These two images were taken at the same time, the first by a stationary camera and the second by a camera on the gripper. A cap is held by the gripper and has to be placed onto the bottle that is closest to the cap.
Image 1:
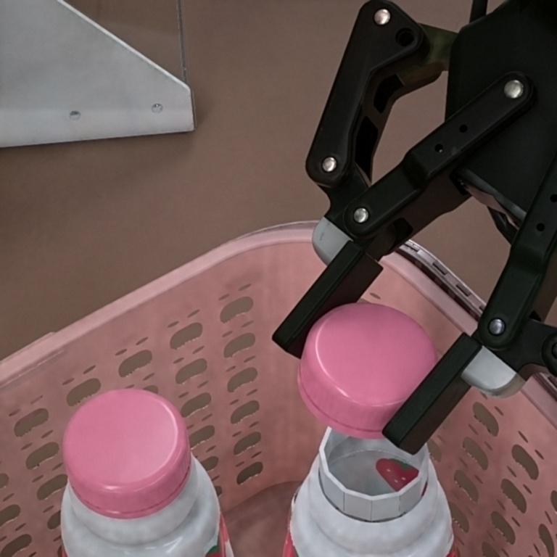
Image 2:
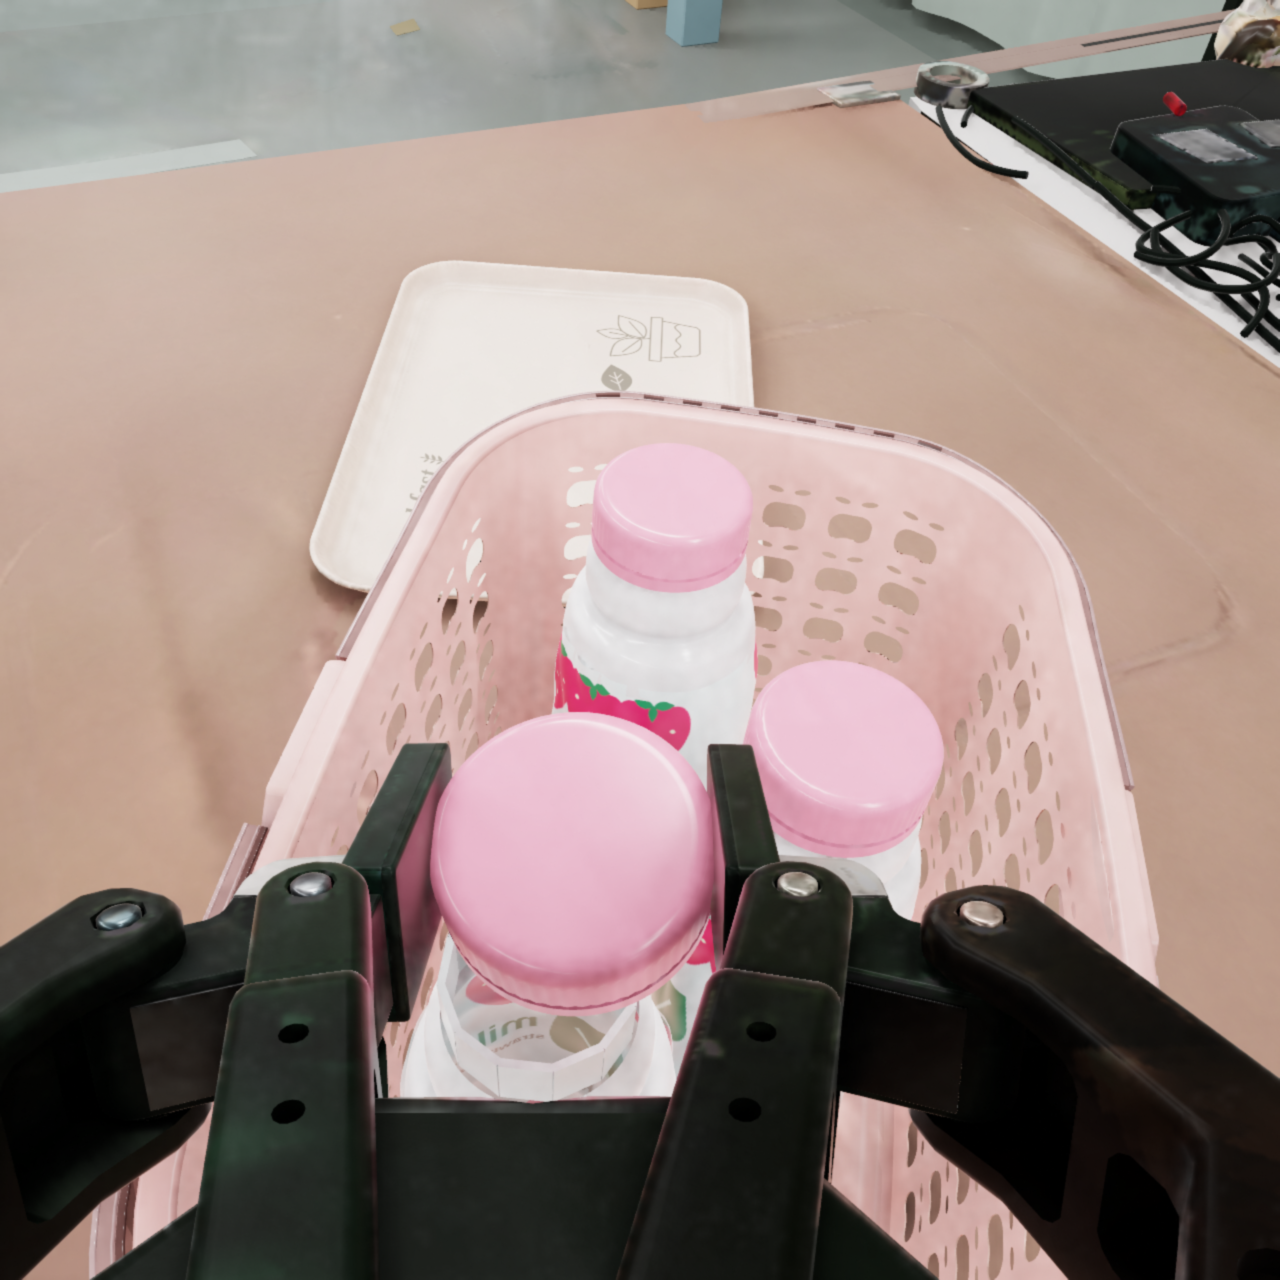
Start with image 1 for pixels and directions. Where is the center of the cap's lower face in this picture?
(363, 384)

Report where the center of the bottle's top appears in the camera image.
(374, 451)

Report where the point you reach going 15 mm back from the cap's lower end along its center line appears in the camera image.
(372, 353)

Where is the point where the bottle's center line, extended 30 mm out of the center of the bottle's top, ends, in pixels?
(376, 400)

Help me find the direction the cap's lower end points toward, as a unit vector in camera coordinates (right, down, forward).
[-0.14, 0.65, 0.74]

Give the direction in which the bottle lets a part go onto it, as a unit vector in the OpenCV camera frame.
[0.02, 0.60, 0.80]

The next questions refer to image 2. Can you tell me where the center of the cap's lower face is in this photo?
(578, 876)

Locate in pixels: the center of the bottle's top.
(539, 970)

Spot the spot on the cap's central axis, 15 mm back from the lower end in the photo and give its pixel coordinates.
(573, 837)

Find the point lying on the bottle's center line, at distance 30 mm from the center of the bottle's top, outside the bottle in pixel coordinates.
(538, 878)

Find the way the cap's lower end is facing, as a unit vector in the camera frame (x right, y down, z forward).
[0.00, 0.54, 0.84]

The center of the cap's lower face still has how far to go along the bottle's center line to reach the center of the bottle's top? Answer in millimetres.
31.9 mm

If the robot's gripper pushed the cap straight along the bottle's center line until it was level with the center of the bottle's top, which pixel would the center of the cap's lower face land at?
(575, 974)

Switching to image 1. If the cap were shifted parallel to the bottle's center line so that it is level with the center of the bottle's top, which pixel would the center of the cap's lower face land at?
(361, 439)

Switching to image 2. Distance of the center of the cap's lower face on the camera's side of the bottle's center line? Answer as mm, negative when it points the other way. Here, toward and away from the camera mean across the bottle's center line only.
+0.9

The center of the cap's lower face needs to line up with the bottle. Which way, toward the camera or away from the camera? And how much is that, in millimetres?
away, 0.9 mm

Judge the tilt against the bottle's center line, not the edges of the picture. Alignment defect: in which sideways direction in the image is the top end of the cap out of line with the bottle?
Left

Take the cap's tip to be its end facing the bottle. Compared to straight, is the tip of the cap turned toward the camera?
No

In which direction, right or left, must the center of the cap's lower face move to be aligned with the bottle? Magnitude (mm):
left, 5.9 mm

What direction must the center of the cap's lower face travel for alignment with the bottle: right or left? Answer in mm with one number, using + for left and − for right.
+5.9

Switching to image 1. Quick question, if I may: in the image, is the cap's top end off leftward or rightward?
It is off 9° rightward.

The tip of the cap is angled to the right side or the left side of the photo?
It is angled to the left side.
